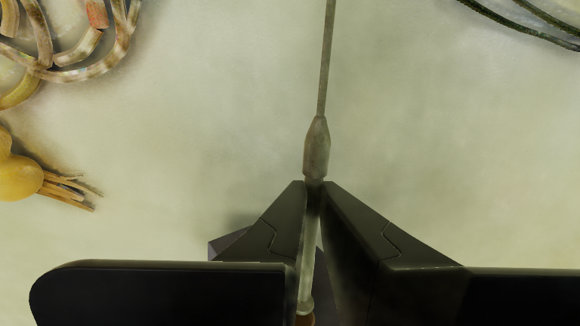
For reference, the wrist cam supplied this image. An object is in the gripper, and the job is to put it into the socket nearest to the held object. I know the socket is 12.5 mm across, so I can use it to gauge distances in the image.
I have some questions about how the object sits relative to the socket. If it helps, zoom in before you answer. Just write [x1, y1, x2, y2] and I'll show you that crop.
[240, 196, 370, 326]
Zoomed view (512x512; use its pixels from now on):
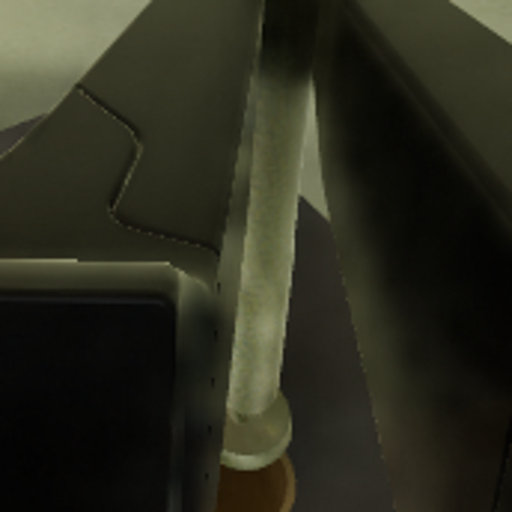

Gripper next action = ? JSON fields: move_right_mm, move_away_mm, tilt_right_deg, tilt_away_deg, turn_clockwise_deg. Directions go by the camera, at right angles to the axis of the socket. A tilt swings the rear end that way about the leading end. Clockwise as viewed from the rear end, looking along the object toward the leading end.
{"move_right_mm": -0.2, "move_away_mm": -4.5, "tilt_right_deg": 5, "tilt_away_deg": 2, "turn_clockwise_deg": 0}
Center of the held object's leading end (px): [242, 435]
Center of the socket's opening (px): [230, 476]
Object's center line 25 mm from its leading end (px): [257, 281]
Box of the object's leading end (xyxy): [196, 394, 287, 478]
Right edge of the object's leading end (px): [287, 446]
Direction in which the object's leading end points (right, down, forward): [-0.04, 0.86, 0.51]
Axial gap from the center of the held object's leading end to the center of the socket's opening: 1 mm
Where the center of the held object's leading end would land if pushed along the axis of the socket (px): [240, 441]
